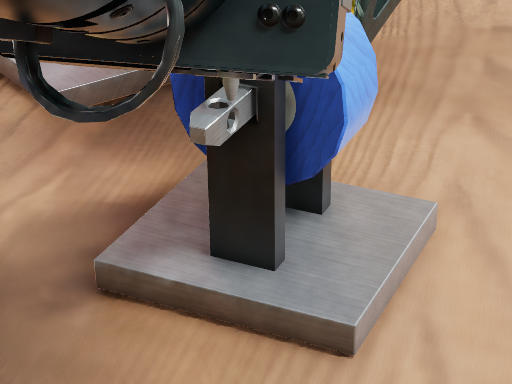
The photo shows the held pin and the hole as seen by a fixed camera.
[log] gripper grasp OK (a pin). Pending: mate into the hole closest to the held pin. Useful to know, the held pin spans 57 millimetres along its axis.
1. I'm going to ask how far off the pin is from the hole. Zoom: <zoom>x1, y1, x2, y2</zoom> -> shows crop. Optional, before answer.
<zoom>180, 20, 280, 120</zoom>
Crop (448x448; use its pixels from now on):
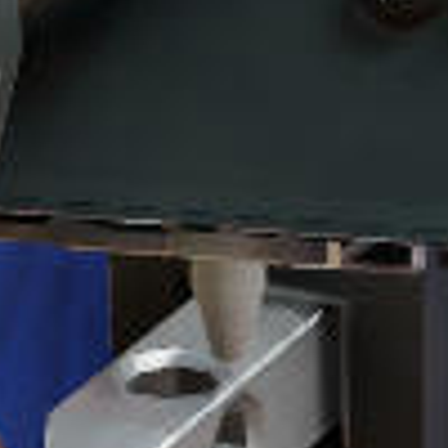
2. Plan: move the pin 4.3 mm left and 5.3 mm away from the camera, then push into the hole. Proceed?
Not yet. Swing the pin's tail end 5° towards the camera, pivoting on its bottom. Then make that move, and guide it straight in.
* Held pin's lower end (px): (228, 358)
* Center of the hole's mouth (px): (172, 373)
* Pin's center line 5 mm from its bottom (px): (228, 296)
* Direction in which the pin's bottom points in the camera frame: [-0.01, 0.92, 0.39]
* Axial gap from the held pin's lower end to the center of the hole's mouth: 3.4 mm
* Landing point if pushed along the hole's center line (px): (229, 400)
